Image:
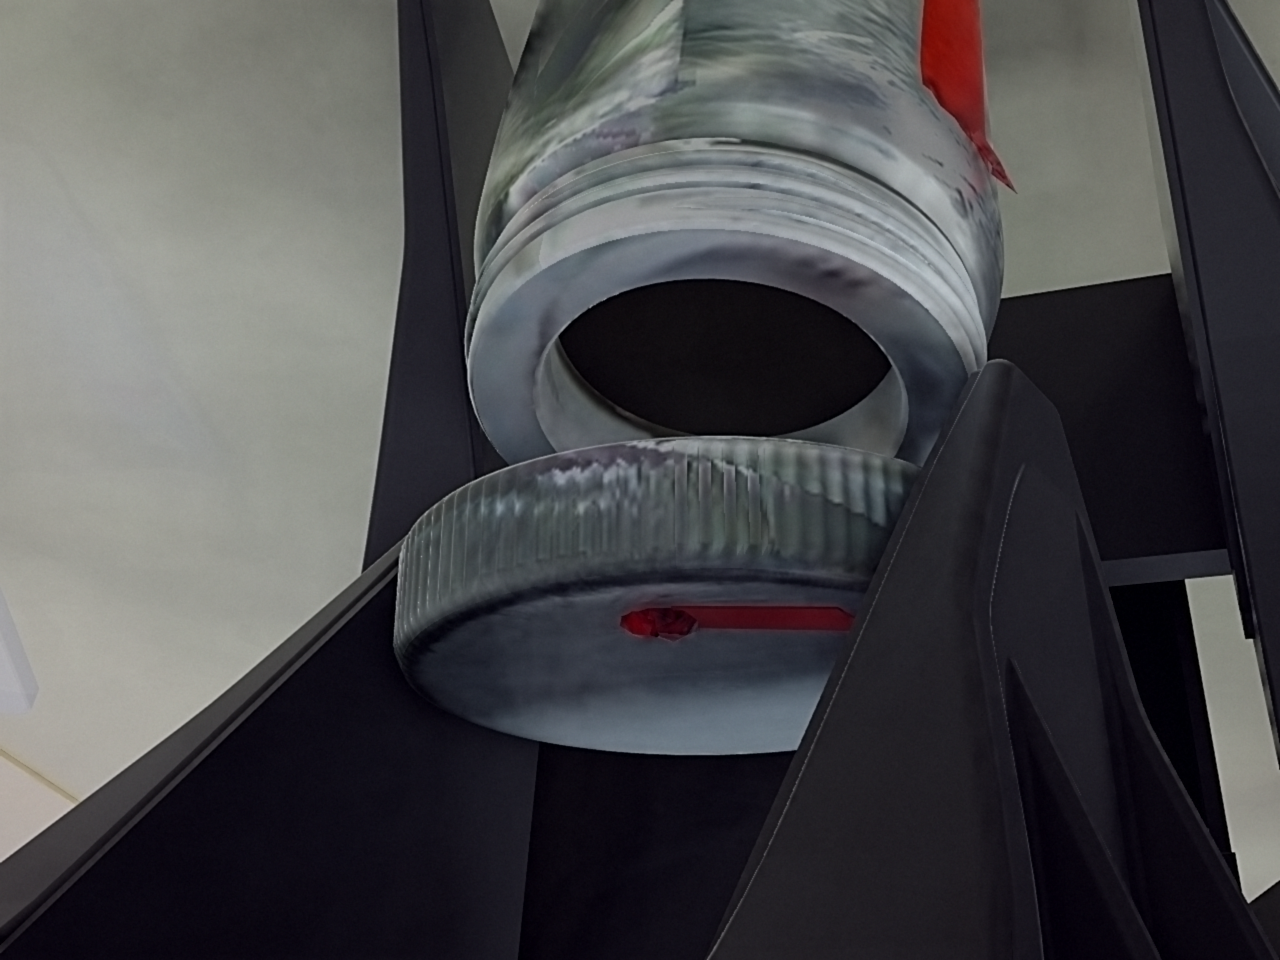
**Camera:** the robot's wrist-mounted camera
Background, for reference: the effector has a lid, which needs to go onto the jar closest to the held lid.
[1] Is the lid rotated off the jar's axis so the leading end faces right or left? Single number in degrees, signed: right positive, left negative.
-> -6

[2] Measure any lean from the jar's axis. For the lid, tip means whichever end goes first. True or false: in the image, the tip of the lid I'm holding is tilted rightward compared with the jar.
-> False

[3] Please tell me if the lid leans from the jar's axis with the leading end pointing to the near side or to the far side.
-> Near side

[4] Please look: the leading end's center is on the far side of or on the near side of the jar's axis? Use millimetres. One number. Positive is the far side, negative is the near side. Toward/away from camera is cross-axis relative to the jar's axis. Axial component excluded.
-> +7

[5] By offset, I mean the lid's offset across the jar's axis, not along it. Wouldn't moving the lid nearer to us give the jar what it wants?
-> Yes

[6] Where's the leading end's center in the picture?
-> (705, 565)

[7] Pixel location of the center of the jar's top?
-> (718, 413)

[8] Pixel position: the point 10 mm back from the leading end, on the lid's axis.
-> (707, 675)

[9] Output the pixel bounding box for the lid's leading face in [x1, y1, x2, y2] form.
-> [400, 431, 1013, 657]

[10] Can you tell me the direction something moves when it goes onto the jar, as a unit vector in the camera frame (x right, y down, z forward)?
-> [0.10, -0.79, 0.60]

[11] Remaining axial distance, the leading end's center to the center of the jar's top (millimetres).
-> 12 mm

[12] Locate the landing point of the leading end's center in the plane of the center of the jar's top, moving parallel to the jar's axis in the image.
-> (714, 461)

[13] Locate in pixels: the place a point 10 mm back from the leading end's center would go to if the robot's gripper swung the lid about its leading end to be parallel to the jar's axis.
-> (695, 664)
